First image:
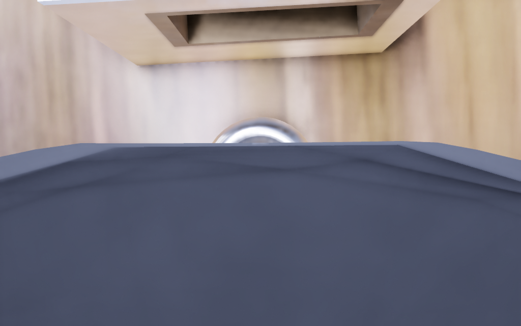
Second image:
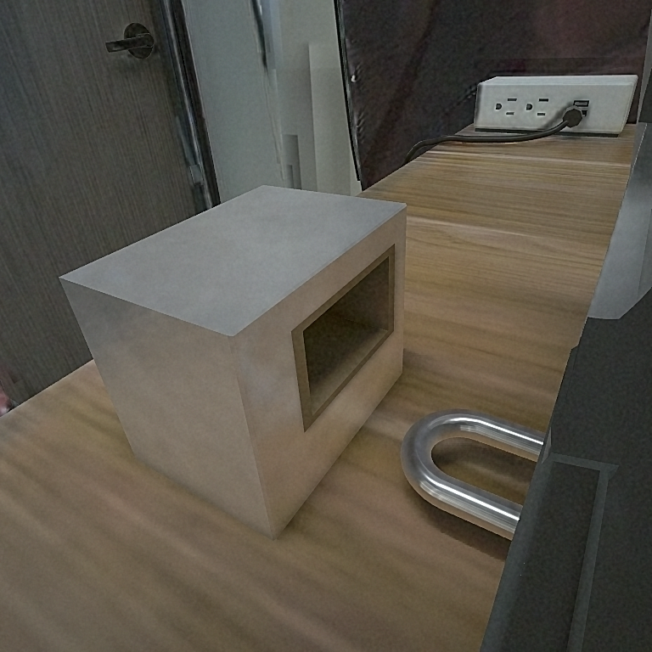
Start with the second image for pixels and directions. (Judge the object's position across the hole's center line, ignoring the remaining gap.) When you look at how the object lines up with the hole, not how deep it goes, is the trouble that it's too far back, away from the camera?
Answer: Yes
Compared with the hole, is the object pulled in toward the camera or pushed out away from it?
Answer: Pushed out
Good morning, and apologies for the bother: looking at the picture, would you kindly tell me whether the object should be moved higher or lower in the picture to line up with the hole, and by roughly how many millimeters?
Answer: Higher, by 23 mm
